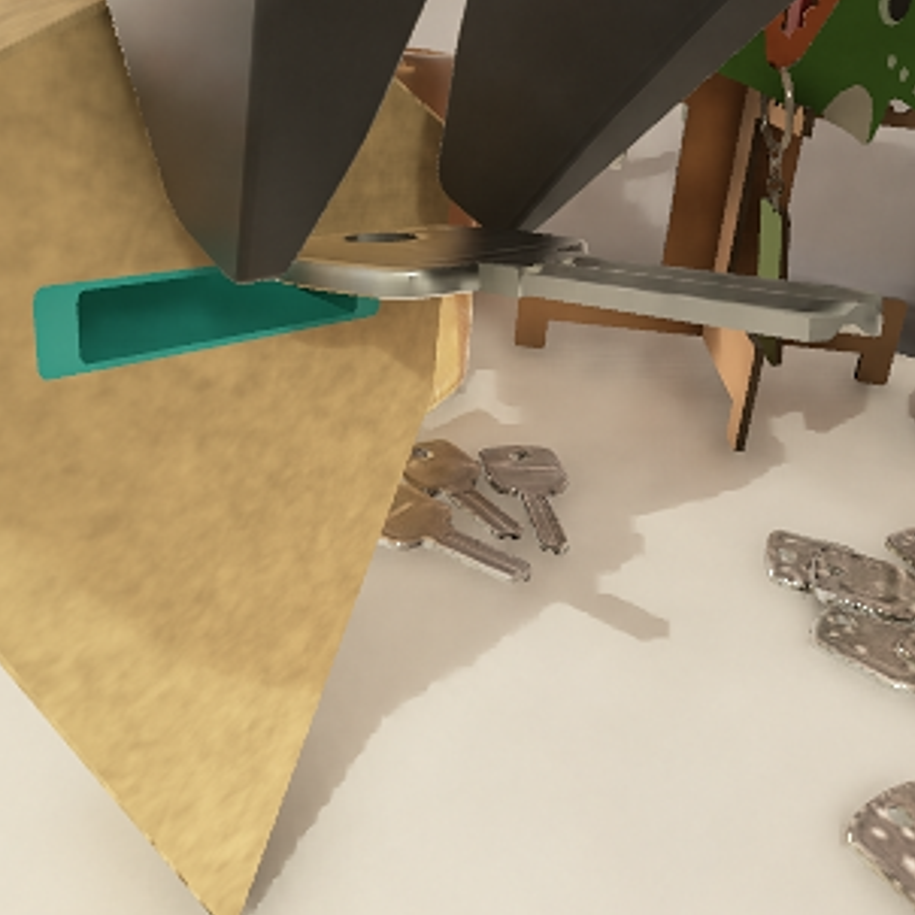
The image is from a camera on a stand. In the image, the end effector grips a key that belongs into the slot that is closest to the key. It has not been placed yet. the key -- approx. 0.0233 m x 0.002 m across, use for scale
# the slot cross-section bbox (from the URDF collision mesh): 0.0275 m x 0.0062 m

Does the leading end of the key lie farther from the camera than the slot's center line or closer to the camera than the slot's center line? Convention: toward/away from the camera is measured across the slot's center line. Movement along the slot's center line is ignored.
Farther

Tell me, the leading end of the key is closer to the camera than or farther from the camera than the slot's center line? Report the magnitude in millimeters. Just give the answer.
2.3 mm farther

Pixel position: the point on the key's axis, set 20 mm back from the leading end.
(509, 267)

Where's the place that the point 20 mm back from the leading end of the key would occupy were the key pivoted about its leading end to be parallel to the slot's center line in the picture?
(509, 306)

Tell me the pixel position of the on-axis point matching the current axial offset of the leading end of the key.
(281, 326)

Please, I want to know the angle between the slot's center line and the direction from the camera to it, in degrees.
36

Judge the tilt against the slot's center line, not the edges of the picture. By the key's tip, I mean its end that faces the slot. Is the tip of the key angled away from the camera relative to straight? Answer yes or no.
yes

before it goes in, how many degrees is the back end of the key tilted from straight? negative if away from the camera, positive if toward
+5°

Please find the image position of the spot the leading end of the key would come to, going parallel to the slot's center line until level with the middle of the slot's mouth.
(295, 225)

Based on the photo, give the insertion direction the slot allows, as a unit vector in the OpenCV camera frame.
[-0.75, -0.30, 0.58]

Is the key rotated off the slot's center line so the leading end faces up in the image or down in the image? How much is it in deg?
7° down

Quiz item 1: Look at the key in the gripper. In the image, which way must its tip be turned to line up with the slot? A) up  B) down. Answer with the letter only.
A

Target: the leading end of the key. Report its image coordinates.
(342, 243)

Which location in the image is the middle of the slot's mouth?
(236, 303)

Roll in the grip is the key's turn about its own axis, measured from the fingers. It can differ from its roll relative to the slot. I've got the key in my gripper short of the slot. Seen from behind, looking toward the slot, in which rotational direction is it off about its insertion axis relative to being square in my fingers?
Clockwise

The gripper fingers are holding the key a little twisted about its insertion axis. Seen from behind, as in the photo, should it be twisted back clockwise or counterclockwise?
Counterclockwise

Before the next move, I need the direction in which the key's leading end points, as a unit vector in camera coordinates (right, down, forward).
[-0.76, -0.16, 0.64]
